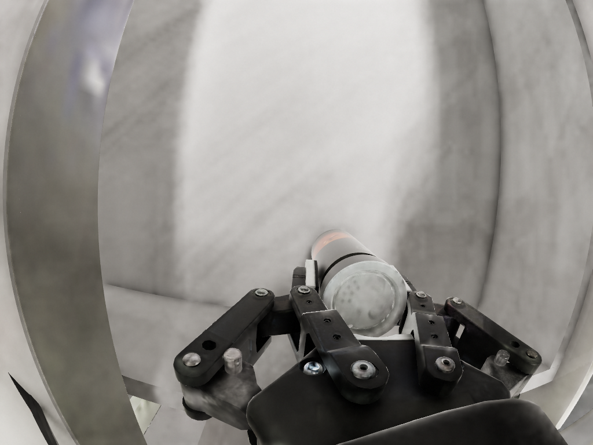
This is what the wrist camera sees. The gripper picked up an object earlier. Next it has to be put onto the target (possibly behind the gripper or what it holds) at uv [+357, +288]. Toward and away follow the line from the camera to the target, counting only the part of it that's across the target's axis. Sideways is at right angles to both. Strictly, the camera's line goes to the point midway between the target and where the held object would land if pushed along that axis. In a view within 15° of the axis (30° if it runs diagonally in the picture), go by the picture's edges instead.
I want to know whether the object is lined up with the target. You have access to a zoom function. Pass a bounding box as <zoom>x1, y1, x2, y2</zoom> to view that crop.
<zoom>290, 240, 440, 390</zoom>
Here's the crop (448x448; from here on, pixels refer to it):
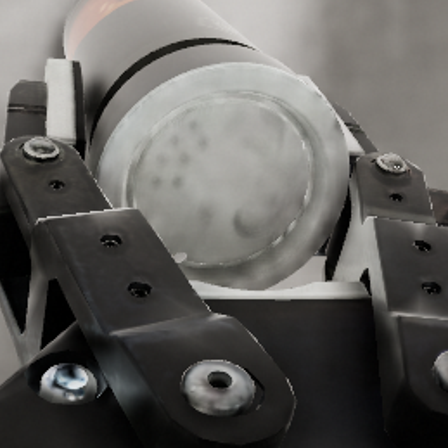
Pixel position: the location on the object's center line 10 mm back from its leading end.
(222, 185)
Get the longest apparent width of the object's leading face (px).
241 px
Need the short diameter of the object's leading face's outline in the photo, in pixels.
214 px
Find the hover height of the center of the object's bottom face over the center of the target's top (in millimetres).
11.8 mm
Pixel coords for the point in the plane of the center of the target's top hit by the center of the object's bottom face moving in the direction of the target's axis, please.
(195, 136)
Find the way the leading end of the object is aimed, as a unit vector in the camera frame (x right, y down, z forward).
[0.02, -0.12, 0.99]
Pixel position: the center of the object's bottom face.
(209, 161)
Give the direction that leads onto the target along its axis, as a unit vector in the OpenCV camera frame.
[0.00, -0.13, 0.99]
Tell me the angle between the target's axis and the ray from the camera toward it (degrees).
25°
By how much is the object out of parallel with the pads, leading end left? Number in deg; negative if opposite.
0
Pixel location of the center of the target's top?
(199, 145)
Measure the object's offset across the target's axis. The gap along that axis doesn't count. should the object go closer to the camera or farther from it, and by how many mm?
farther from the camera, 2.1 mm
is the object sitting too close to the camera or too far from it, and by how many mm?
too close to the camera, 2.1 mm
